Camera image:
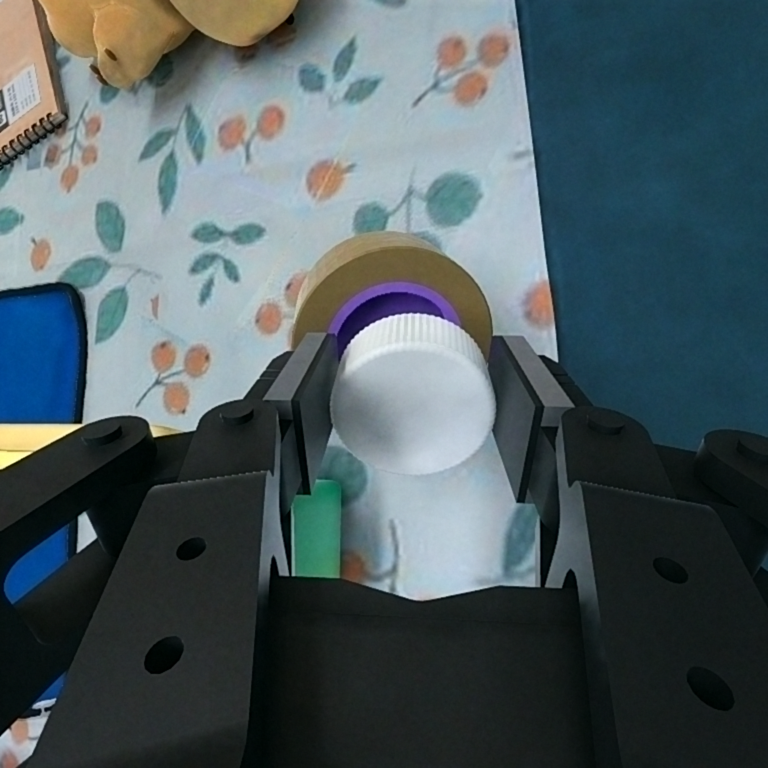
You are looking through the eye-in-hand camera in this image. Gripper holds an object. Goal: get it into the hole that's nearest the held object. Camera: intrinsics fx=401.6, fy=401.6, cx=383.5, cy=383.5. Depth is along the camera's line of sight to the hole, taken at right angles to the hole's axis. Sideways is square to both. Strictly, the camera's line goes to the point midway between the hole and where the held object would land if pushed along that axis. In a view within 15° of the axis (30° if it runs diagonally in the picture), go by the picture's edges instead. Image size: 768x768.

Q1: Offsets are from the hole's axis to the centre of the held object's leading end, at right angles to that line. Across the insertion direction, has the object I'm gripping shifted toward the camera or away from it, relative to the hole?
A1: It has shifted toward the camera.
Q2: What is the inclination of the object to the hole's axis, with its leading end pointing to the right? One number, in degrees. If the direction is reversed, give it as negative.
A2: +12
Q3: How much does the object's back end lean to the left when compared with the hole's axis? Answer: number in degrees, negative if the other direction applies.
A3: +12
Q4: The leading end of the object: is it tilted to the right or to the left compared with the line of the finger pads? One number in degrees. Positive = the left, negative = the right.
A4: 0
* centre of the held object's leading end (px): [411, 381]
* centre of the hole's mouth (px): [395, 351]
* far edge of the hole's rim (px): [414, 398]
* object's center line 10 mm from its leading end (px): [411, 403]
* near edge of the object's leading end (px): [385, 316]
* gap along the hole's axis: 27.9 mm
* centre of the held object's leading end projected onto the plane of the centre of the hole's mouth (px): [395, 341]
